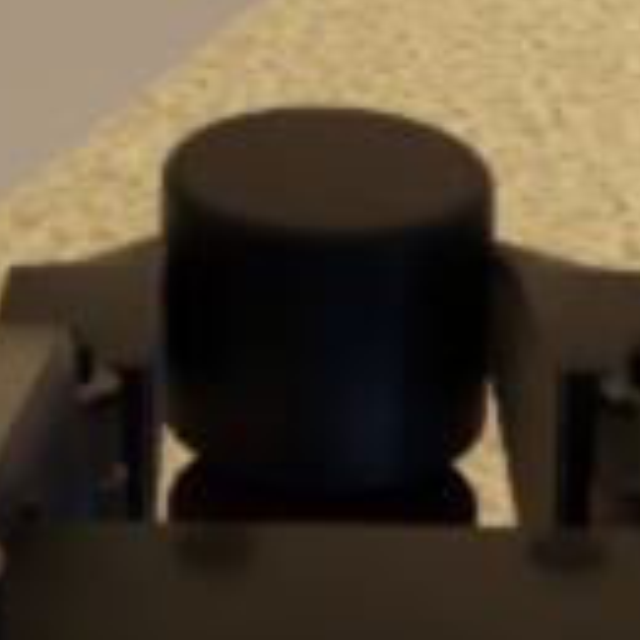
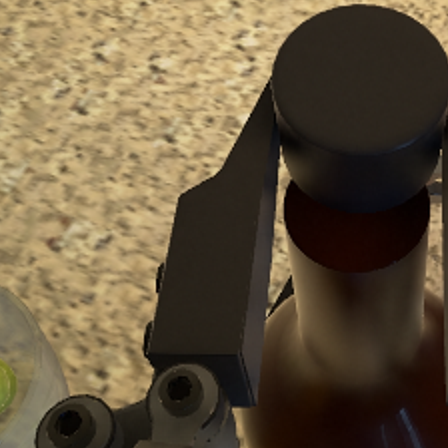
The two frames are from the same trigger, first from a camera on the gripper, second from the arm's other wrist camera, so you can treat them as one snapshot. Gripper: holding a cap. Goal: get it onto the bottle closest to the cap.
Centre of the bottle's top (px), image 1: (321, 492)
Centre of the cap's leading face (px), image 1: (322, 402)
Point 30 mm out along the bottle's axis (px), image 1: (320, 168)
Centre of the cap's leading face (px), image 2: (361, 140)
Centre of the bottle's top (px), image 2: (357, 202)
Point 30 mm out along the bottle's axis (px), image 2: (353, 110)
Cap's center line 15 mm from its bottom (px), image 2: (362, 100)
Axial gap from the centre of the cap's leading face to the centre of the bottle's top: 3.0 mm
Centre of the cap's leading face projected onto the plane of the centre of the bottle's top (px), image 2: (361, 148)
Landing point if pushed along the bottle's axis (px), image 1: (322, 433)

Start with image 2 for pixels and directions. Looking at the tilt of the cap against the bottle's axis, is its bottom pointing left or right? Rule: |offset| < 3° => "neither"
neither

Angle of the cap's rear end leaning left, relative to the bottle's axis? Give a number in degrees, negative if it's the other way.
-1

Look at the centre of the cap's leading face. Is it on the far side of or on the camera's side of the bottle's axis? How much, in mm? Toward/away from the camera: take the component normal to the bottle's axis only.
12.1 mm to the far side

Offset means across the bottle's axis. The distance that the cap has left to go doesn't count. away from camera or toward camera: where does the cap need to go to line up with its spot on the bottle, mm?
toward camera, 12.1 mm

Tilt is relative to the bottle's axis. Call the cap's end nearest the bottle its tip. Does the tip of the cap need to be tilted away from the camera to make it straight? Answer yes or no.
no

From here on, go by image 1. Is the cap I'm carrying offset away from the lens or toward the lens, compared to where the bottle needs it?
It's offset away from the lens.

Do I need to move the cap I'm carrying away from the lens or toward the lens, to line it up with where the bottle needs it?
I need to move it toward the lens.

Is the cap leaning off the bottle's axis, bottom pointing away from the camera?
Yes

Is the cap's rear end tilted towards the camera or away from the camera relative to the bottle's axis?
Towards
